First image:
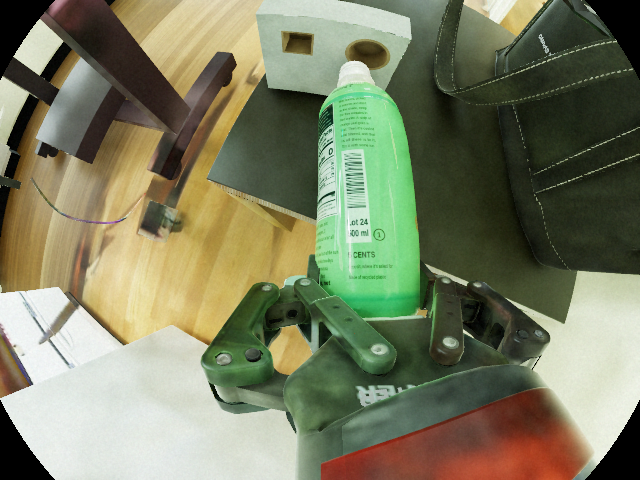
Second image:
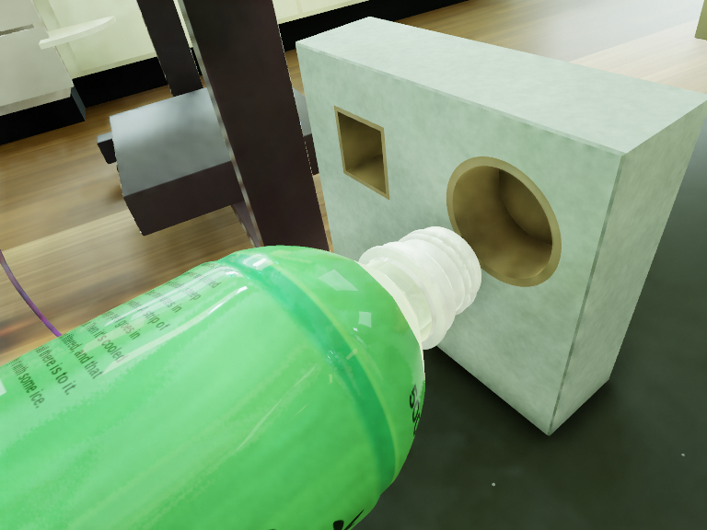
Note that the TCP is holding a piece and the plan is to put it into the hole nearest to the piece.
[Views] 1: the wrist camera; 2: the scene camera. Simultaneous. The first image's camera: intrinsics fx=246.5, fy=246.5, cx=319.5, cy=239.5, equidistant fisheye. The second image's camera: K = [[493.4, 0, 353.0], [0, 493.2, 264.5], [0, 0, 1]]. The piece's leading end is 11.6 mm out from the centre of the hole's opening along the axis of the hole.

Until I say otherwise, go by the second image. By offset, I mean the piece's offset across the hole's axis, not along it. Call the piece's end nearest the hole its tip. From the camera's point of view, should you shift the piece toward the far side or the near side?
The near side
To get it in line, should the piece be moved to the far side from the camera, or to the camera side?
To the camera side, 15.7 mm.
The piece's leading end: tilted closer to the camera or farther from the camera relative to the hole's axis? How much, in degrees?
10 degrees farther
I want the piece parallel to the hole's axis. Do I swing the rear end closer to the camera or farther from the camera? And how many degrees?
10 degrees farther
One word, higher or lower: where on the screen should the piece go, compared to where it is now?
higher
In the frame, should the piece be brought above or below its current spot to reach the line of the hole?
Above
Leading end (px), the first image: x=354, y=70
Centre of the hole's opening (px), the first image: x=367, y=55
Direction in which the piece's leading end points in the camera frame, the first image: [0.01, -0.98, 0.17]
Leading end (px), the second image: x=446, y=263
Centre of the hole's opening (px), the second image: x=497, y=224
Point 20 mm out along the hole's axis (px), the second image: x=447, y=256
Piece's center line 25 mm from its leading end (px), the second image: x=392, y=303
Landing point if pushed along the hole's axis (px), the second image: x=473, y=246
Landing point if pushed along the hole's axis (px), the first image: x=355, y=62
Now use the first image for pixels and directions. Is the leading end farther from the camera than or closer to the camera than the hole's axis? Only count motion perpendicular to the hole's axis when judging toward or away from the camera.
Farther
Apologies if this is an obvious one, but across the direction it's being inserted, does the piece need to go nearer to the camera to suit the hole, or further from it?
nearer
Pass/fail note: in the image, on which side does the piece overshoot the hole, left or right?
Left
